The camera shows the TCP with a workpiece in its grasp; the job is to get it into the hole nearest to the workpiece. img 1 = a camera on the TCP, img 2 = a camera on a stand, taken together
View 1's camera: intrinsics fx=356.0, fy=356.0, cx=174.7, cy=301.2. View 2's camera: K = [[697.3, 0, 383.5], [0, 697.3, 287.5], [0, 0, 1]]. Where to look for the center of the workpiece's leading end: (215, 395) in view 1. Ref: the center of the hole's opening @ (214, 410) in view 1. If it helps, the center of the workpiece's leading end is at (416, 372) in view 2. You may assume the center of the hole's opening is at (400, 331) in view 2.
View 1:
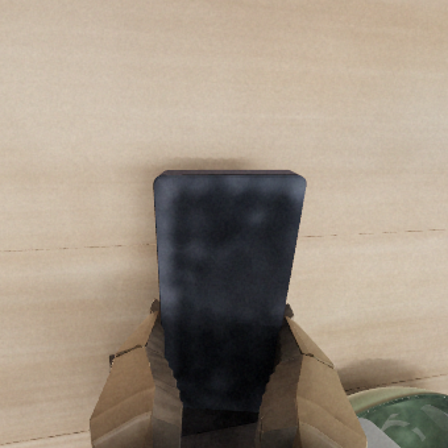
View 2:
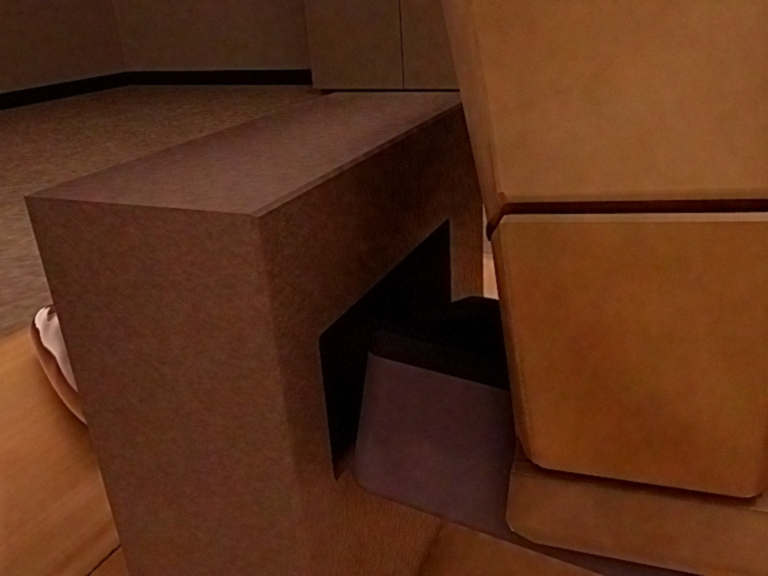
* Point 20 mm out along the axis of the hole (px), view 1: (216, 385)
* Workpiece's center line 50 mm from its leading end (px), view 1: (219, 323)
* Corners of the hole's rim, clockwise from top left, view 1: (159, 401), (253, 385), (273, 419), (169, 439)
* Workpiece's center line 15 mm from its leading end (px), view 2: (489, 391)
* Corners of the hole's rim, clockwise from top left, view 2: (318, 337), (449, 217), (452, 327), (334, 483)
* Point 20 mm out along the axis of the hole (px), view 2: (497, 345)
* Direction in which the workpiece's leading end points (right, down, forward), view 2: [-0.91, -0.19, 0.38]
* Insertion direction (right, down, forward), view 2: [-0.91, -0.11, 0.40]
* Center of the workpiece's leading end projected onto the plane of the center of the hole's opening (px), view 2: (397, 369)
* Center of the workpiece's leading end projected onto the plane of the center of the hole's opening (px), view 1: (215, 400)

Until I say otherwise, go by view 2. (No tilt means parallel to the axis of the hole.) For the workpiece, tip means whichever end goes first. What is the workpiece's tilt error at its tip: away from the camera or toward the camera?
The tip is off by 2° toward the camera.

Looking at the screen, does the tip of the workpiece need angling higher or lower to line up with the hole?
Lower

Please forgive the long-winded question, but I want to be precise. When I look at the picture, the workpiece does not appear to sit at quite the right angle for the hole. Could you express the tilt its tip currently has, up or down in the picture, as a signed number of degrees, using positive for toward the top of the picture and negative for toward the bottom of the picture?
+4°

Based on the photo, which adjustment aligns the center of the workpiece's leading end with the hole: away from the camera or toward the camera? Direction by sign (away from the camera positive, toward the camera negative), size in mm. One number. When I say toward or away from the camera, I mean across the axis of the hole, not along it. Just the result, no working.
-2

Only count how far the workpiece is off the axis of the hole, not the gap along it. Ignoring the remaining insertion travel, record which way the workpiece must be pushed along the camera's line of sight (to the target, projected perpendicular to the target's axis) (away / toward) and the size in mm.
Toward, 2 mm

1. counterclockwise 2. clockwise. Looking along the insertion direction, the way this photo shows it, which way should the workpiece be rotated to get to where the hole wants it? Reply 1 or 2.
1

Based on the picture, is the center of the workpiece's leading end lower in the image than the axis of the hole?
Yes
